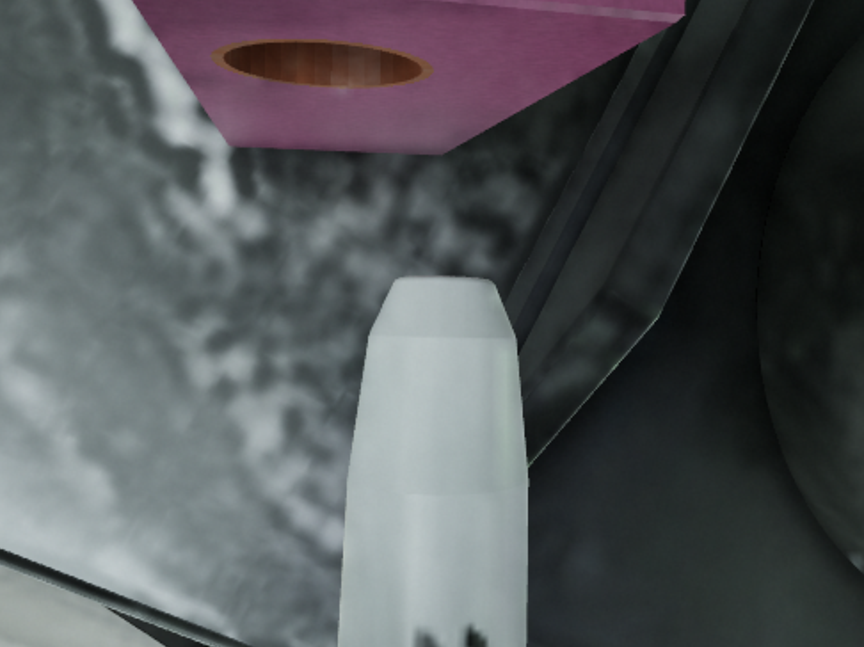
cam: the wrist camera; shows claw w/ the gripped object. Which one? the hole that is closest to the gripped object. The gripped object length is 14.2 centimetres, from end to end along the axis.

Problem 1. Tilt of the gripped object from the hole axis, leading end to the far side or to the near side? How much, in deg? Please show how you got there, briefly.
Leading end at (444, 278)
30 mm back along its center line: (439, 568)
If it were straight, that would be at (440, 557)
The difference has a component of 13.1 px to the near side
At about 4.06 px/mm, that's 13.1 / 4.06 = 3.2 mm
Its back end leans asin(3.2 / 30) = 6° that way, so its leading end points to the far side
Answer: far side, 6°
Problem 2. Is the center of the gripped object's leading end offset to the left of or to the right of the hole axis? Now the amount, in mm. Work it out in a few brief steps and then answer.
Leading end at (444, 278), hole at (325, 66)
Gap along the axis ≈ 23.3 mm
Pushed straight in, it lands at (447, 62)
Its miss has a component of 121.7 px right
Scale that way ≈ 9.18 px/mm
Offset = 121.7 / 9.18 = 13.3 mm
Answer: right, 13.3 mm
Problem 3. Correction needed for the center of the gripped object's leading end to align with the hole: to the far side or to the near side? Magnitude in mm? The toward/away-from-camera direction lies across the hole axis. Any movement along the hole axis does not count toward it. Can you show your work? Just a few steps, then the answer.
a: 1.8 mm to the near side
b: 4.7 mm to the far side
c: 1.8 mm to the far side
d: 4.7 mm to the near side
Leading end at (444, 278), hole at (325, 66)
Gap along the axis ≈ 23.3 mm
Pushed straight in, it lands at (447, 62)
Its miss has a component of 9.9 px to the near side
Scale that way ≈ 2.1 px/mm
Offset = 9.9 / 2.1 = 4.7 mm
Answer: b
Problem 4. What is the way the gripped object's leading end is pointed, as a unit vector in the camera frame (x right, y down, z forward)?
[0.01, -0.99, 0.12]
